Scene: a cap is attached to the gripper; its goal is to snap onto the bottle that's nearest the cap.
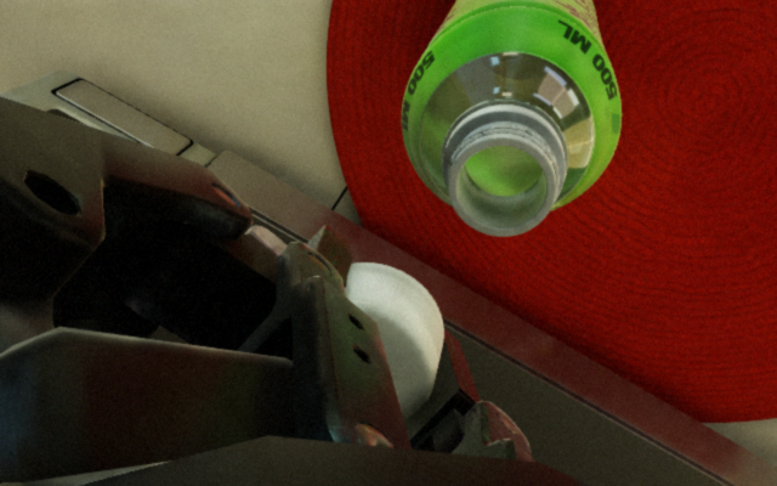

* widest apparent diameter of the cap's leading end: 144 px
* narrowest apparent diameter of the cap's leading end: 121 px
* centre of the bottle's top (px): x=501, y=189
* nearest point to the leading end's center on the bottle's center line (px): x=491, y=260
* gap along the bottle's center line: 37 mm
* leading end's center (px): x=372, y=324
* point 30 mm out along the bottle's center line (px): x=493, y=244
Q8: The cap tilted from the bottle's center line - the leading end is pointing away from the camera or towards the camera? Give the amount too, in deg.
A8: 1 degree away
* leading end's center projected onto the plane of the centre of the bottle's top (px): x=402, y=246
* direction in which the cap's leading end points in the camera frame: [0.17, -0.42, 0.89]
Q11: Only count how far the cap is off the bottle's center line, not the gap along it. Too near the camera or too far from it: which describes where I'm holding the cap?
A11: Too far from it.
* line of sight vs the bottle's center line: 22 degrees
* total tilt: 1 degree
